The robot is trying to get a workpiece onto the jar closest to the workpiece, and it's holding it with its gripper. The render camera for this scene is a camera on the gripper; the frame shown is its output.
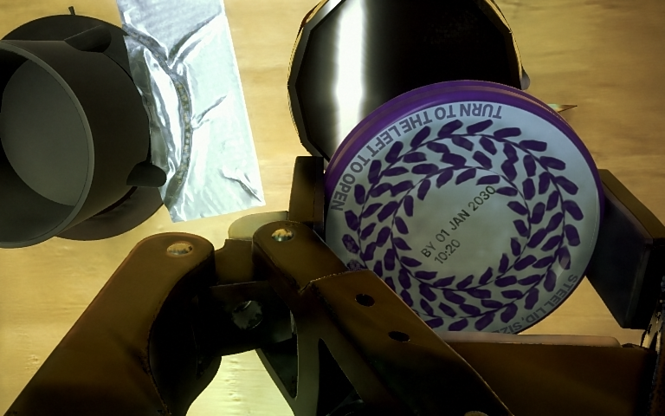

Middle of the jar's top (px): [402, 89]
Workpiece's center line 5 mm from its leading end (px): [458, 225]
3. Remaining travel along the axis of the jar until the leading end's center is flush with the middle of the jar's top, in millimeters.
Can't tell exactly from nearly end-on: roughly 2 to 21 mm. A look from the side would help.
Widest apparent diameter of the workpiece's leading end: 282 px
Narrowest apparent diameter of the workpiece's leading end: 247 px
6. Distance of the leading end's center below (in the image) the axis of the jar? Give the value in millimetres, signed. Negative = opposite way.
29.6
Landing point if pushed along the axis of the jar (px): [450, 203]
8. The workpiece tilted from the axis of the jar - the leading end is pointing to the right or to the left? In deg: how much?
Left, 6°
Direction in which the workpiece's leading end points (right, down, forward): [0.00, -0.42, 0.91]
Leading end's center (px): [454, 216]
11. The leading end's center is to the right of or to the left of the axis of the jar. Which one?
Right
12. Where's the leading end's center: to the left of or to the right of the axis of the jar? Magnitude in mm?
Right, 12.9 mm
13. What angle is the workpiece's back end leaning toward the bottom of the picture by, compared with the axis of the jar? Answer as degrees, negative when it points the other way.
14
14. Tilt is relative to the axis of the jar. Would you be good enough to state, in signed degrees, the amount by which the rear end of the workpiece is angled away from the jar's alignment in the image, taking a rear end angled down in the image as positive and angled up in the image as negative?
+14°
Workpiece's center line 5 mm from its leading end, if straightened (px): [456, 220]
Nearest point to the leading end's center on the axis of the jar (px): [402, 90]
